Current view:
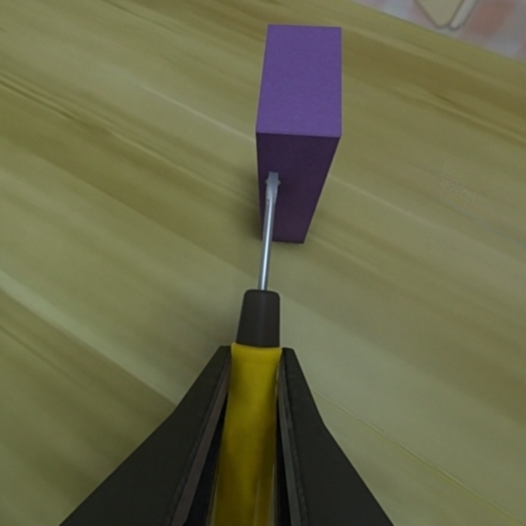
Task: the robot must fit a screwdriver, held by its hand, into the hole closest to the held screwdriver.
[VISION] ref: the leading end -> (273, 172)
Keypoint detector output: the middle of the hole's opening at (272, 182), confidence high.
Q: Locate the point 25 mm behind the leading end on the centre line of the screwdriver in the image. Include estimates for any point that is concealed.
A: (267, 235)

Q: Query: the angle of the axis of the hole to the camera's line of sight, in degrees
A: 55

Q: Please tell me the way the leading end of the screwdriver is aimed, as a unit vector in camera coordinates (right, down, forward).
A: [0.10, -0.98, 0.16]

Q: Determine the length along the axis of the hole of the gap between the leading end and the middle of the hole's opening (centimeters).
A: 0.07

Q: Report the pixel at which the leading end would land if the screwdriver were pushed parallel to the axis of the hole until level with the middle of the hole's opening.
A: (273, 171)

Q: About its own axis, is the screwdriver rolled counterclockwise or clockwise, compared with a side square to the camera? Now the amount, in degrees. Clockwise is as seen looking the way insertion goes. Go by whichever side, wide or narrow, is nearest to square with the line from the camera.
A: Can't tell exactly from this view: somewhere between 24° clockwise and 13° counterclockwise. A closer look or another angle would help.

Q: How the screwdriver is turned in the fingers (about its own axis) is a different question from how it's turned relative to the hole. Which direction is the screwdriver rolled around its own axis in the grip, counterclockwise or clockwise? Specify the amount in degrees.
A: Can't tell exactly from this view: probably between 19° clockwise and 19° counterclockwise. A closer look or another angle would help.

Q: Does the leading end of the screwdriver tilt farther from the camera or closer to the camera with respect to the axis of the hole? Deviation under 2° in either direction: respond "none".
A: Closer

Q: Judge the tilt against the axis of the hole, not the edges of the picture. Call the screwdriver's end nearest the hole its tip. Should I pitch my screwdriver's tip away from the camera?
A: Yes.

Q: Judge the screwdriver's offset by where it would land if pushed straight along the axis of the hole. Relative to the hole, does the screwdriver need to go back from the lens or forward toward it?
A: Back from the lens, 7.2 mm.

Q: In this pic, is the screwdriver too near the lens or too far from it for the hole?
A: Too near
